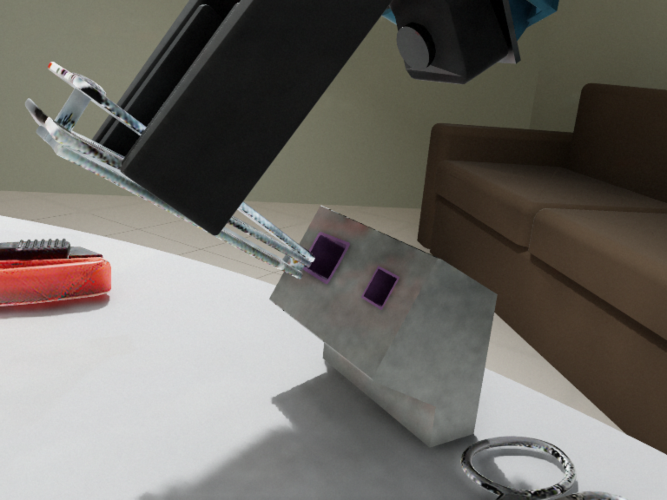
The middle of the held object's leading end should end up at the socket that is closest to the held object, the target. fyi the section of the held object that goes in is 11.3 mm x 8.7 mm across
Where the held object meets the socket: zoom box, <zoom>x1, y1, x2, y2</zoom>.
<zoom>190, 130, 410, 350</zoom>
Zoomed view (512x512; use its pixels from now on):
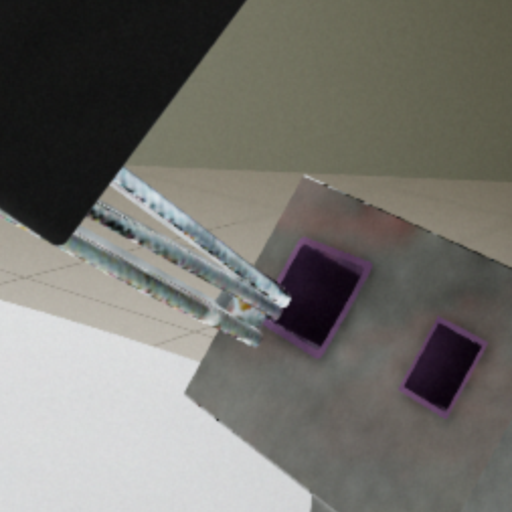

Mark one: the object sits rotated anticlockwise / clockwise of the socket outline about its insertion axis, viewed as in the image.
clockwise

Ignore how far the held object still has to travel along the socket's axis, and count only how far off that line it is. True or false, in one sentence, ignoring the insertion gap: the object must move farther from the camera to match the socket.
False, it must not move farther from the camera.

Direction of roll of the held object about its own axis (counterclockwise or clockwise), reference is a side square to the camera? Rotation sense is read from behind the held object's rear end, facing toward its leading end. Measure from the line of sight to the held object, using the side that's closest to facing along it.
Clockwise

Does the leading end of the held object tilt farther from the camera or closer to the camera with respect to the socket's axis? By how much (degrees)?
4.3 degrees farther

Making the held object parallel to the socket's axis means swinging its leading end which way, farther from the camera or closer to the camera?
Closer

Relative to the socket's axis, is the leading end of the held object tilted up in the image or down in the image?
Down

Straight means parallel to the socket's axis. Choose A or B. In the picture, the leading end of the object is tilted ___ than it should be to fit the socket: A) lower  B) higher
A

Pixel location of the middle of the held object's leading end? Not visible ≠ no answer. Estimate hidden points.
(269,316)

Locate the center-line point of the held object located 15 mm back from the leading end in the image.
(178,258)

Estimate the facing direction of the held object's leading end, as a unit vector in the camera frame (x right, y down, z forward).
[0.63, 0.43, 0.65]

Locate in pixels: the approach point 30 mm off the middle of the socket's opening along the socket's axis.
(103,180)

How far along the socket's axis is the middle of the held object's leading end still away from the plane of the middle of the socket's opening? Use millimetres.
2 mm

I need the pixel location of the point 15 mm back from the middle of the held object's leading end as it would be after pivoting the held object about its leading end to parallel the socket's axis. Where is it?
(168,264)

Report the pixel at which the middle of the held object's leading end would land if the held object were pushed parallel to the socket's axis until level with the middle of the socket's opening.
(285,324)

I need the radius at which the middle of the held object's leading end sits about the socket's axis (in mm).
5
